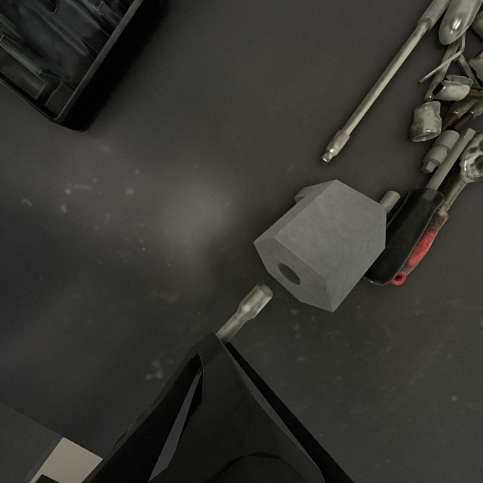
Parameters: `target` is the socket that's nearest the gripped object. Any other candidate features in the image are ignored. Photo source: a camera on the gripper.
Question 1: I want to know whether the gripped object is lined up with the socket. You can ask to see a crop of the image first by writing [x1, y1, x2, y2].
[200, 230, 340, 370]
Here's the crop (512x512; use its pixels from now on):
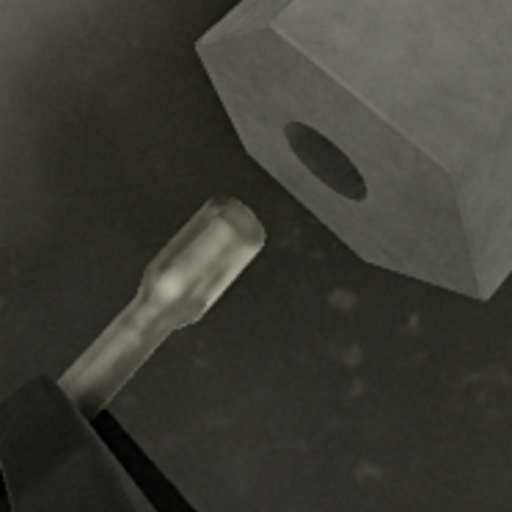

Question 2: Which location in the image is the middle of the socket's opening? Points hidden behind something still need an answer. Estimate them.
[324, 161]

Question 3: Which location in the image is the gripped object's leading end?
[242, 214]

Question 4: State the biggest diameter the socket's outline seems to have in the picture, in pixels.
110

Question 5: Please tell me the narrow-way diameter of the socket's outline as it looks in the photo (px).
37

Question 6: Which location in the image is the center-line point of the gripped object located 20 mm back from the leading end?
[158, 307]

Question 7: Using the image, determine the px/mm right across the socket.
6.4

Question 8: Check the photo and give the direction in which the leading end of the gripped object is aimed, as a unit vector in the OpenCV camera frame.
[0.69, -0.63, 0.35]

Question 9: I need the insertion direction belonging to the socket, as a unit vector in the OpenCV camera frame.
[0.73, -0.62, 0.29]

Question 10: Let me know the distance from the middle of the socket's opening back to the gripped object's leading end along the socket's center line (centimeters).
1.50

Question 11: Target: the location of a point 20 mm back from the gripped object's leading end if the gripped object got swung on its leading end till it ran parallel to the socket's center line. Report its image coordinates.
[154, 304]

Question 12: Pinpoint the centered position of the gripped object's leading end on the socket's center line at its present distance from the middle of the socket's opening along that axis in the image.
[261, 225]

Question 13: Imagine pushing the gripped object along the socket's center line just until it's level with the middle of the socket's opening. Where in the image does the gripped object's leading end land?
[303, 152]

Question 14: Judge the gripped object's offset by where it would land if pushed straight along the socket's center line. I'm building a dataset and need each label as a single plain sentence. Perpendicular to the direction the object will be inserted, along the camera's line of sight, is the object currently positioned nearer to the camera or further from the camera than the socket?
It is positioned further from the camera.

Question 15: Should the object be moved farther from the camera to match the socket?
No

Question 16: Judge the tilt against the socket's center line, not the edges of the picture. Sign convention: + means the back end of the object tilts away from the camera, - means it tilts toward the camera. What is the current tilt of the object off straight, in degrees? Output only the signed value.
-3.2

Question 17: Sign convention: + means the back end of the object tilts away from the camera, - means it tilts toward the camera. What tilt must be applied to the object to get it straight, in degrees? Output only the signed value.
+3.2

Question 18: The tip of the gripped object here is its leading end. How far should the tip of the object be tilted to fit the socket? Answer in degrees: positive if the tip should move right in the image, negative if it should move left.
+2.3°

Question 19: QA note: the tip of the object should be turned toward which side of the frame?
Right
